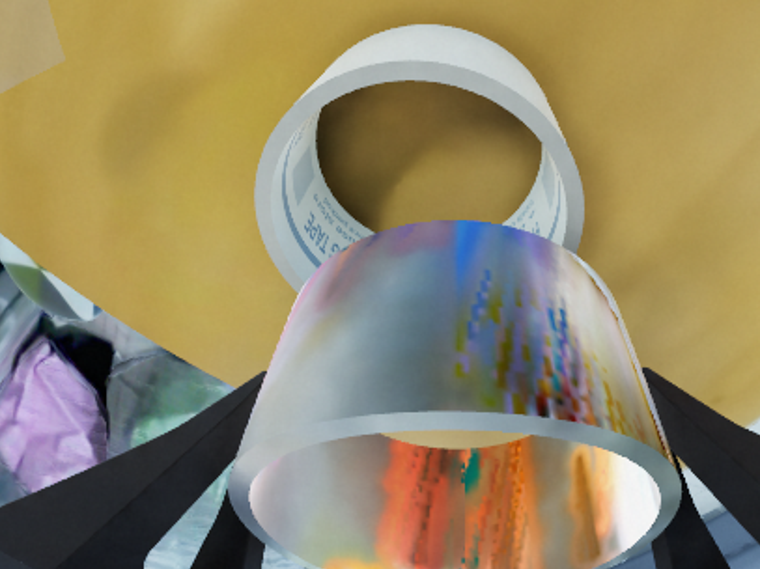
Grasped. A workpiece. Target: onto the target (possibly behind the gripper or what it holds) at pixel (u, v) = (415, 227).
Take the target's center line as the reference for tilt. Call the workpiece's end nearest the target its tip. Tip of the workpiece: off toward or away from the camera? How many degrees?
Away, 2°
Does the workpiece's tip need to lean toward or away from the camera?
It needs to lean toward the camera.
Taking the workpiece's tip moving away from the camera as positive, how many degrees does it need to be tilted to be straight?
-2°
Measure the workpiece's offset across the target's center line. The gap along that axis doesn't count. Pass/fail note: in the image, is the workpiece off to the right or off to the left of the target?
Off to the right
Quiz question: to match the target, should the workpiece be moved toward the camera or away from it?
Toward it
